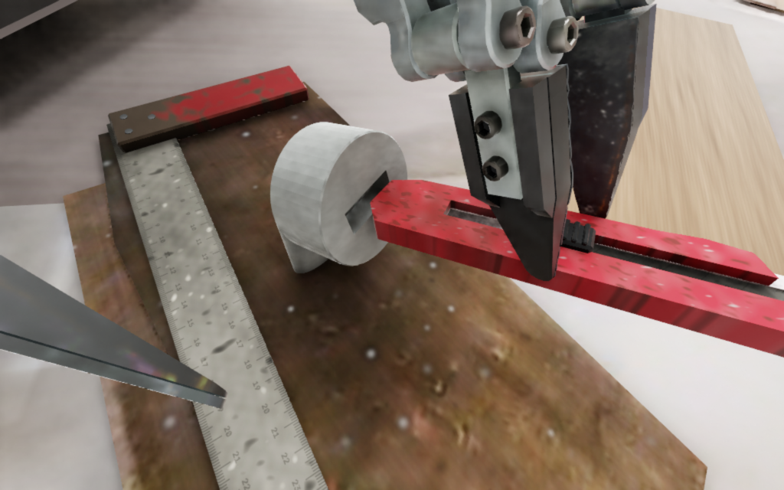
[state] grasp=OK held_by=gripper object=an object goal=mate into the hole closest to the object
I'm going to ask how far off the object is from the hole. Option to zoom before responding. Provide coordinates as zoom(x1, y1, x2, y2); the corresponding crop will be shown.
zoom(280, 50, 700, 470)
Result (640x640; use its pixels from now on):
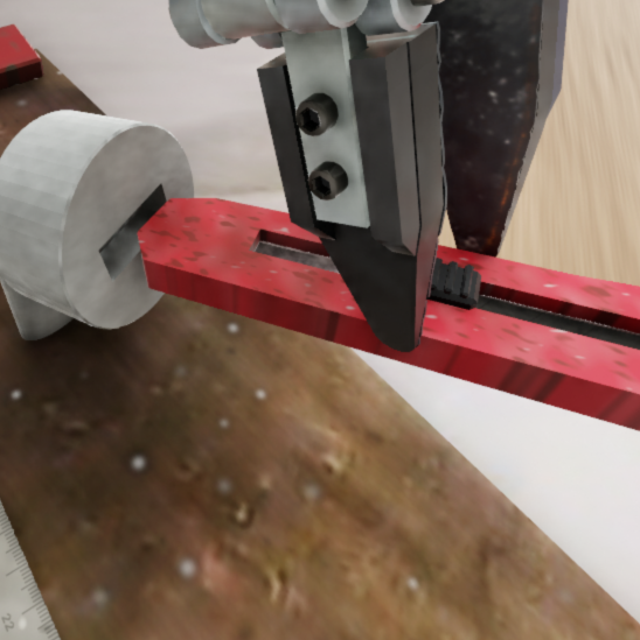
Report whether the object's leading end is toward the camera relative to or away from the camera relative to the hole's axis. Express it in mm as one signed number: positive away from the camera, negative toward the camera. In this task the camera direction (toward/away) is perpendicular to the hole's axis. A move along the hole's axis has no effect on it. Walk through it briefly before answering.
Leading end at (148, 234), hole at (137, 231)
Gap along the axis ≈ 3.9 mm
Pushed straight in, it lands at (137, 231)
Its miss has a component of 0.3 px toward the camera
Scale that way ≈ 2.24 px/mm
Offset = 0.3 / 2.24 = 0.1 mm
Final answer: -0.1
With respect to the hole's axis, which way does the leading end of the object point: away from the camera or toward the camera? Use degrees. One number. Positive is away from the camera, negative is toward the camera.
-10
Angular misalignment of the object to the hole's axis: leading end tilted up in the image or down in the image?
down
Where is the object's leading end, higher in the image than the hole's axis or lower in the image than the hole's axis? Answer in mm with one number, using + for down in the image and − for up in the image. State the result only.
0.0
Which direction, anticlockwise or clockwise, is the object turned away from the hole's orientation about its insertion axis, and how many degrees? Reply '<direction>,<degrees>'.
clockwise,4
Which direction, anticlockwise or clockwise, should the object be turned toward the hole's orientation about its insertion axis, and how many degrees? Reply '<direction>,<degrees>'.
anticlockwise,4
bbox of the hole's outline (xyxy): [98, 182, 170, 282]
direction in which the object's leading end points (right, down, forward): [-0.90, -0.27, 0.35]
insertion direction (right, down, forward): [-0.81, -0.30, 0.51]
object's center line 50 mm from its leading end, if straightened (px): (334, 291)
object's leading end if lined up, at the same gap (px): (148, 235)
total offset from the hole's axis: 0.2 mm
